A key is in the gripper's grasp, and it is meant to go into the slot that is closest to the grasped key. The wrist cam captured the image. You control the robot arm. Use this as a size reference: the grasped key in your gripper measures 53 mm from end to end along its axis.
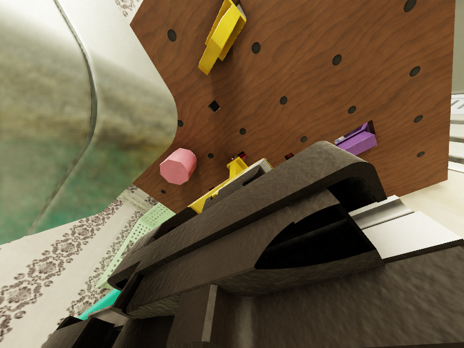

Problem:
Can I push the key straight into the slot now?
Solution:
No. Tilt the key's tail end 3° towards the camera, pivoting on its leading end. Move the key 2.0 mm left and 1.9 mm towards the camera. Then push it straight in.

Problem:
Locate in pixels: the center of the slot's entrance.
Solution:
(238, 159)

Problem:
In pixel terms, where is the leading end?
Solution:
(240, 161)

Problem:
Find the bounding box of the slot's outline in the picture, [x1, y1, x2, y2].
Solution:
[228, 150, 248, 166]

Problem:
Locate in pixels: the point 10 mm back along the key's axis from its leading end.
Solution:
(240, 166)

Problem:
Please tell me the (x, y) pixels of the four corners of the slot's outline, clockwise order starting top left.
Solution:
(228, 160), (243, 150), (248, 157), (234, 166)

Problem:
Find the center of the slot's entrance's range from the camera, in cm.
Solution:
14.0 cm

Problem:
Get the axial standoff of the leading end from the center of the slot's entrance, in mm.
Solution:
1.1

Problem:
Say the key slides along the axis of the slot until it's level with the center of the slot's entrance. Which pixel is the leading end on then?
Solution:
(240, 160)

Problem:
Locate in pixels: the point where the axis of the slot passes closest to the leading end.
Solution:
(238, 159)

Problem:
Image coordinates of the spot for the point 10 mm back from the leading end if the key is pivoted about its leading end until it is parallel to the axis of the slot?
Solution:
(240, 166)
